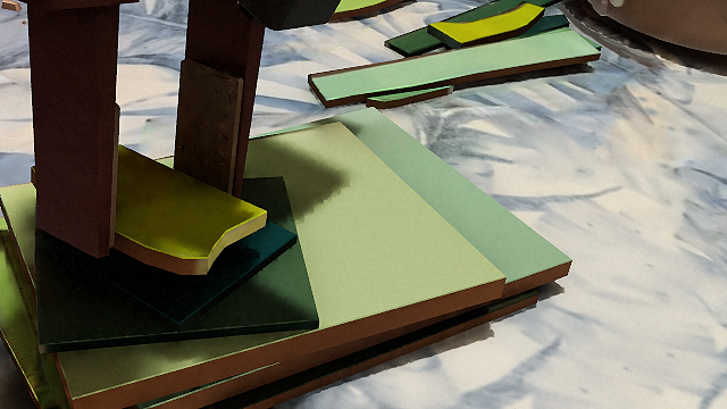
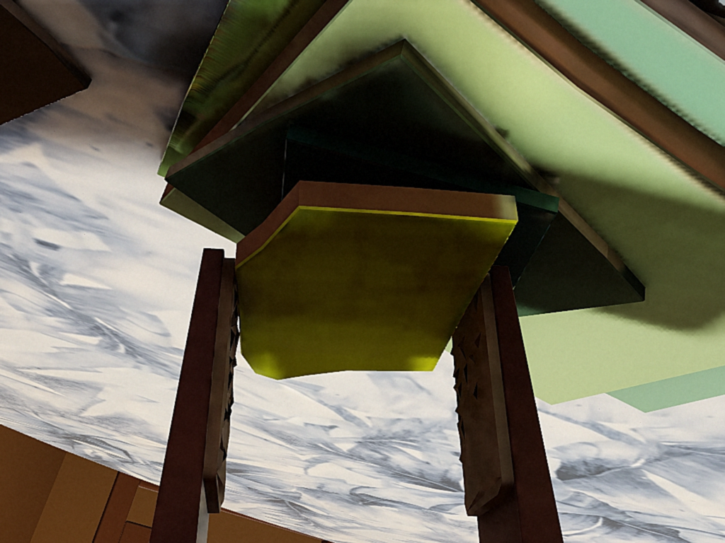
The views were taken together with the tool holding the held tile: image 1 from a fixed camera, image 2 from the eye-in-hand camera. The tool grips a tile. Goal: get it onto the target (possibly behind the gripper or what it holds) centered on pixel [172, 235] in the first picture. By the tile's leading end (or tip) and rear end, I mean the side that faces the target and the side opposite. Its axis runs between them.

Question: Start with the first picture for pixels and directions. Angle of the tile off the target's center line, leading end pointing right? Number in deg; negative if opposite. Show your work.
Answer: Leading end at (146, 213)
10 mm back along its center line: (148, 181)
If it were straight, that would be at (144, 184)
The difference has a component of 4.4 px right
At about 3.7 px/mm, that's 4.4 / 3.7 = 1.2 mm
Its rear end leans asin(1.2 / 10) = 7° that way, so its leading end points left
So: -7
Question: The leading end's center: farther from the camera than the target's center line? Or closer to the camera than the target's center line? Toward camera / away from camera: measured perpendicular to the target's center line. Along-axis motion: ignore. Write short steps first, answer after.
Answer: The first picture: leading end at (146, 213), target at (172, 235)
The second picture: leading end at (351, 292), target at (403, 251)
Let g be the gap along the axis, d the offset away from the first picture's camera, and s the offset to the right in the first picture
s ≈ -7.1 mm
In the first picture it looks 6.7 mm out along the axis: 0.78 g + 0.63 d + 0.01 s = 6.7
In the second picture it looks 9.8 mm out along the axis: 0.87 g - 0.33 d + 0.35 s = 9.8
Solving: g = 12.4 mm, d = -4.6 mm
So: closer
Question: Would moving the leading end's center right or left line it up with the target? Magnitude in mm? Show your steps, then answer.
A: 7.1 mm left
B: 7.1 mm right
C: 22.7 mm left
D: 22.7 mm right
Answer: Leading end at (146, 213), target at (172, 235)
Gap along the axis ≈ 12.3 mm
Pushed straight on, it lands at (148, 246)
Its miss has a component of 24.5 px left
Scale that way ≈ 3.47 px/mm
Offset = 24.5 / 3.47 = 7.1 mm
So: B
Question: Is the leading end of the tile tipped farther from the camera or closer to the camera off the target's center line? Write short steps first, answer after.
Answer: Leading end at (146, 213)
10 mm back along its center line: (148, 181)
If it were straight, that would be at (144, 184)
The difference has a component of 4.2 px farther from the camera
At about 2.09 px/mm, that's 4.2 / 2.09 = 2.0 mm
Its rear end leans asin(2.0 / 10) = 12° that way, so its leading end points closer to the camera
So: closer
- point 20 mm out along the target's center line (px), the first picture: (170, 181)
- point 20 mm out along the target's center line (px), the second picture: (382, 342)
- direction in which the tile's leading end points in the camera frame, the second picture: [-0.02, -0.87, 0.50]
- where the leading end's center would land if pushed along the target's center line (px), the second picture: (365, 238)
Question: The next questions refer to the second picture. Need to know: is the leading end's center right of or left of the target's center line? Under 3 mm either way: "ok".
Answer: left
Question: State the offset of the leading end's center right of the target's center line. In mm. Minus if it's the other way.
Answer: -8.1
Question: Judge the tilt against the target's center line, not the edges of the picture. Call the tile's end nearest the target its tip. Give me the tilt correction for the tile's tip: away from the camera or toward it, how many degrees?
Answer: Toward the camera, 3°
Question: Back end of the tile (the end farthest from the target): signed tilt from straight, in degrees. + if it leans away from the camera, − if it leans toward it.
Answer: -3°
